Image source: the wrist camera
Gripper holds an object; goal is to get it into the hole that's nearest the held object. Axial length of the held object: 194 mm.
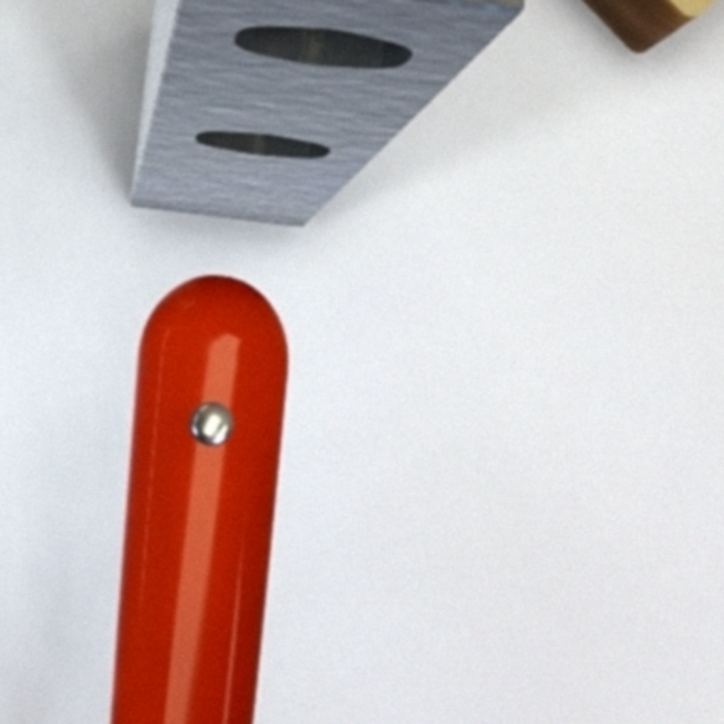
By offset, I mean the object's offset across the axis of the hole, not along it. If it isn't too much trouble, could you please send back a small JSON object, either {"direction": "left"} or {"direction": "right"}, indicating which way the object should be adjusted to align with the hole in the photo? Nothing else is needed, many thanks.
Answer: {"direction": "right"}
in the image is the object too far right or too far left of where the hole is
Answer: too far left
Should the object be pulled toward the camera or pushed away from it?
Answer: pulled
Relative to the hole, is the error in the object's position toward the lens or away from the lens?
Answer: Away from the lens
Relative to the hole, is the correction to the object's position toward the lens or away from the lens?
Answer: Toward the lens
